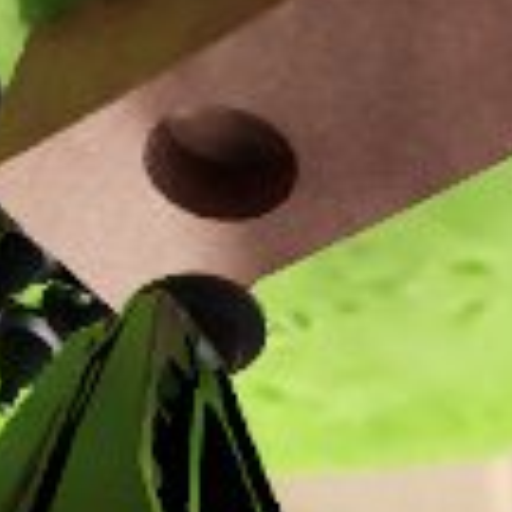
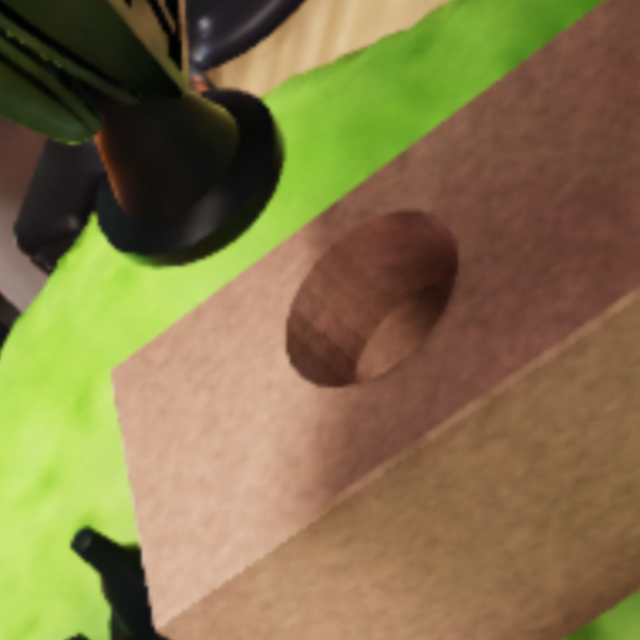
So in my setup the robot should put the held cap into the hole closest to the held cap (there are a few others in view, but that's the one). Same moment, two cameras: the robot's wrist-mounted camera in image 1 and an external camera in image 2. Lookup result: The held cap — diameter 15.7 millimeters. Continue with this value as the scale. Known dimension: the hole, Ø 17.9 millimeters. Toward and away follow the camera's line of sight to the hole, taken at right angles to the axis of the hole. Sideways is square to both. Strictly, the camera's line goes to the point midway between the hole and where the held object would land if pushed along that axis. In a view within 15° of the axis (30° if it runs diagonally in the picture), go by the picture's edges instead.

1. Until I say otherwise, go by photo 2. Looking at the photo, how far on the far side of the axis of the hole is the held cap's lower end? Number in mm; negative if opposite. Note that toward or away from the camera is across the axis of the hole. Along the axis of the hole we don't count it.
-2.1

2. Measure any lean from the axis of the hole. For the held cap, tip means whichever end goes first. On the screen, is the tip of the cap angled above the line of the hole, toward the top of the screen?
No

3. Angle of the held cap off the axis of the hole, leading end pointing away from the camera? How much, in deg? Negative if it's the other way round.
7.1

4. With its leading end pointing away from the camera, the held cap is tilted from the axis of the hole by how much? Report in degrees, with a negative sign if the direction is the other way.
7.1
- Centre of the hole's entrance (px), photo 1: (219,165)
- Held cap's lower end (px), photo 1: (192,317)
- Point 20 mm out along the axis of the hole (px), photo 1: (192,290)
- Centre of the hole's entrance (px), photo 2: (369,296)
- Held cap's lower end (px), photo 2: (201,190)
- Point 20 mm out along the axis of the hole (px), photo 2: (223,158)
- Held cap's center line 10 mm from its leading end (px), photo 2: (131,108)
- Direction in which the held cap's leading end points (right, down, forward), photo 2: [0.47, 0.55, 0.69]
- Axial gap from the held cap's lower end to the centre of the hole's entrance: 20.7 mm
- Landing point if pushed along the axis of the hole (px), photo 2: (356,332)
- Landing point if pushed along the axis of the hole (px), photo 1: (220,188)
